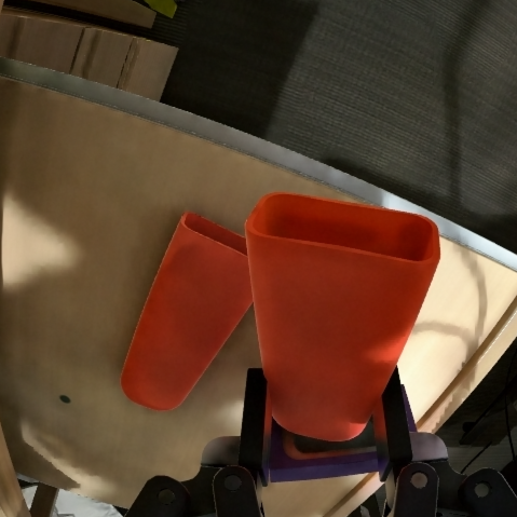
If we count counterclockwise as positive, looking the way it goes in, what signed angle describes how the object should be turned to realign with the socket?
19°
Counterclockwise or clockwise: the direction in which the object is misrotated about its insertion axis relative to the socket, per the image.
clockwise
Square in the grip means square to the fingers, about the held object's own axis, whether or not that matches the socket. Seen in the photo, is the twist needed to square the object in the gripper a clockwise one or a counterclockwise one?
It's a counterclockwise twist.
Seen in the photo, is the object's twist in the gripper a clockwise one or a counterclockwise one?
It's a clockwise twist.
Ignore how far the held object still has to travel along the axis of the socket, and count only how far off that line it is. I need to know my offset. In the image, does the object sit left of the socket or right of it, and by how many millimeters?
Left of it, 9.3 mm
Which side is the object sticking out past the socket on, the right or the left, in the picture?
left
